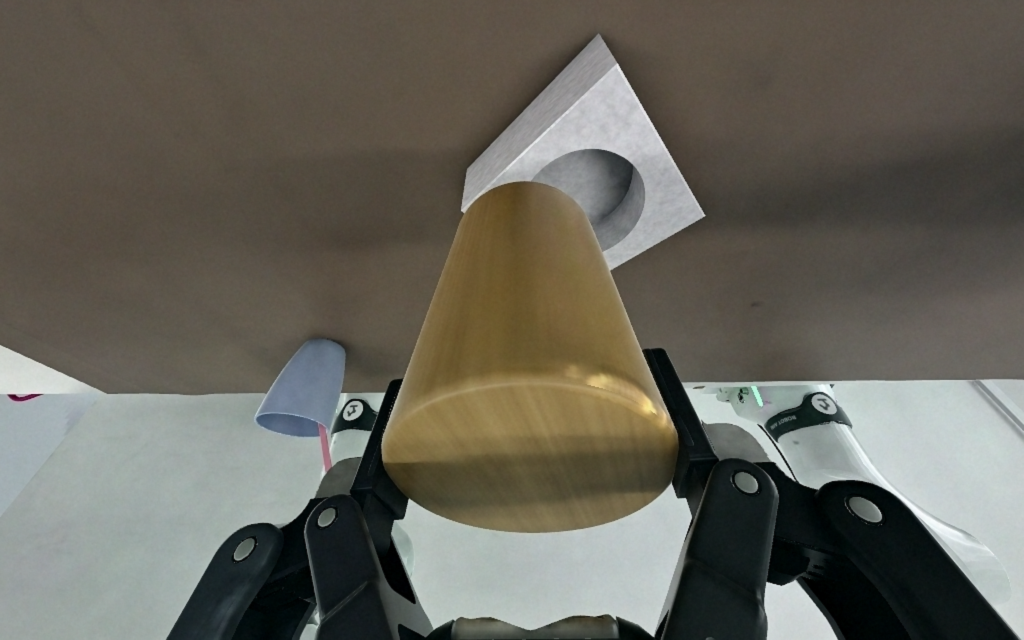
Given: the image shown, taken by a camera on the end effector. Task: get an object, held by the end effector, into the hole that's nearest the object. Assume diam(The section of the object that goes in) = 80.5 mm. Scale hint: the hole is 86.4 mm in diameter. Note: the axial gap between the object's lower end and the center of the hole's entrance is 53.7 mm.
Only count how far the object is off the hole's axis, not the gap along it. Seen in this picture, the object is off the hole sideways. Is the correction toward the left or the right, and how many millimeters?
Toward the right, 39 mm
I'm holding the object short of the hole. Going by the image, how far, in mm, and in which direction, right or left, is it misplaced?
39 mm, left
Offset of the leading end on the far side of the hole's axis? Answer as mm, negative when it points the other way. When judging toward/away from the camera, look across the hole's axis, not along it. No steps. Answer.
-18
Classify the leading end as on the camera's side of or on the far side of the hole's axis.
camera's side
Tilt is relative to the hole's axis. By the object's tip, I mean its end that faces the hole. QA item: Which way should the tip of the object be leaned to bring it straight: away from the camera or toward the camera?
The tip should be leaned 14° toward the camera.
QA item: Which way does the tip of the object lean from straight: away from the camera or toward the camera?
The tip leans 14° away from the camera.
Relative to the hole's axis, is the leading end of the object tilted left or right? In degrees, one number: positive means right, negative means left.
-1
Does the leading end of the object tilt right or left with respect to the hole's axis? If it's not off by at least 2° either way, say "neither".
neither
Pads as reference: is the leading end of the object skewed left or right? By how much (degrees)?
right, 1°
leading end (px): [524, 252]
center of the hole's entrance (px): [581, 211]
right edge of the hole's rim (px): [646, 199]
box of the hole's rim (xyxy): [520, 149, 644, 258]
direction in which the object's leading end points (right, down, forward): [0.02, -0.63, 0.78]
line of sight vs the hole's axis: 36°
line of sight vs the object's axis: 27°
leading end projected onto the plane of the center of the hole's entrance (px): [522, 199]
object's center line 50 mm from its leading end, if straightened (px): [527, 320]
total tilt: 14°
